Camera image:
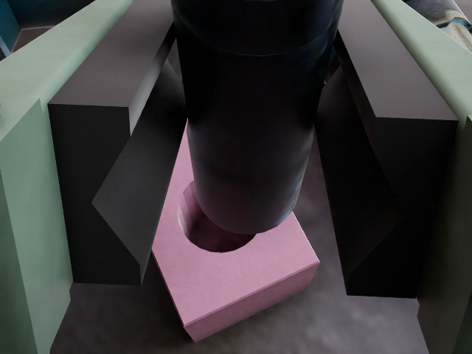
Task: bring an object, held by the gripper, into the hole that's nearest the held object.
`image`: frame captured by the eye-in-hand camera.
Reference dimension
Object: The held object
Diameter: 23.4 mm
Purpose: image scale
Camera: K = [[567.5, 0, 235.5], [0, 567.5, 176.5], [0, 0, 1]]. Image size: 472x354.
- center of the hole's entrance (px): [220, 210]
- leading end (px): [247, 188]
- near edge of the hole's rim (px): [223, 252]
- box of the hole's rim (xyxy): [177, 170, 264, 252]
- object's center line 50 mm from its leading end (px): [253, 54]
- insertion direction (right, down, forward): [0.02, 0.38, 0.92]
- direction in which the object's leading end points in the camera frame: [0.00, 0.42, 0.91]
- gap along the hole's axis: 31 mm
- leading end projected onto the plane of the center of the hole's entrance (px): [247, 227]
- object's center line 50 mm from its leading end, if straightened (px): [246, 65]

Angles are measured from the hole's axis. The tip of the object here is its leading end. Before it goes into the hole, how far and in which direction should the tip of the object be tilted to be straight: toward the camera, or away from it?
2° away from the camera

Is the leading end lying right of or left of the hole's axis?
right

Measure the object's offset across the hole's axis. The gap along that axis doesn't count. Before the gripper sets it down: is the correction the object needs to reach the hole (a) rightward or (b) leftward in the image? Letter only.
b

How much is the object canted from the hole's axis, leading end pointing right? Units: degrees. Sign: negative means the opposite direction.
-1

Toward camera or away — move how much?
6 mm away from the camera.

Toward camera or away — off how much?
6 mm toward the camera.
